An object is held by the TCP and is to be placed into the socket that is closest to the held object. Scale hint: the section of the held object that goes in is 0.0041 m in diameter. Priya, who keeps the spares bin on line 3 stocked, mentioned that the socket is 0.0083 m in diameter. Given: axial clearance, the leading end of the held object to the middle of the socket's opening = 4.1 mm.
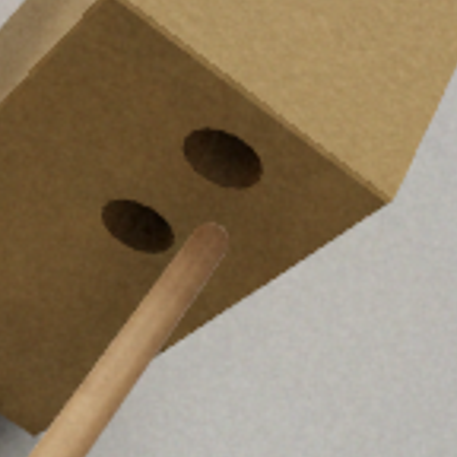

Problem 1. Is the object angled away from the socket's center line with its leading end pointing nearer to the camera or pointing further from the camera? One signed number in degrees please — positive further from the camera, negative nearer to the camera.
7
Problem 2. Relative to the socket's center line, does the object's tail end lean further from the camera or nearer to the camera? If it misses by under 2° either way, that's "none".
nearer
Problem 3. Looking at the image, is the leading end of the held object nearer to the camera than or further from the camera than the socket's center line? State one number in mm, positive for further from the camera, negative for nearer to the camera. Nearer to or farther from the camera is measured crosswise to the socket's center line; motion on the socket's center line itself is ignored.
5
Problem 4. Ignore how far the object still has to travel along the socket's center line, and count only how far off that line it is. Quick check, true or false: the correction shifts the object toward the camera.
True
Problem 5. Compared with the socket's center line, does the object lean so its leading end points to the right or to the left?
right
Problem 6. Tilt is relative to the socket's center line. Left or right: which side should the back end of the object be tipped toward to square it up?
Right
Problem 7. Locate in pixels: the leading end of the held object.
(218, 230)
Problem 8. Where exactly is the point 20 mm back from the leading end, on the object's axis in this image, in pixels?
(122, 364)
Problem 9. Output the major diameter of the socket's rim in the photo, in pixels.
85 px
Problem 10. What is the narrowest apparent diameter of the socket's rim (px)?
52 px
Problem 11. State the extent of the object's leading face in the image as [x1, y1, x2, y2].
[200, 215, 235, 246]
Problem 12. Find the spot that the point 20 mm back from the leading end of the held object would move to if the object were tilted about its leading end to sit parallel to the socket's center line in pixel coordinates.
(137, 390)
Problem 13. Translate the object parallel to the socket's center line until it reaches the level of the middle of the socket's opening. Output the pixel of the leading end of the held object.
(234, 199)
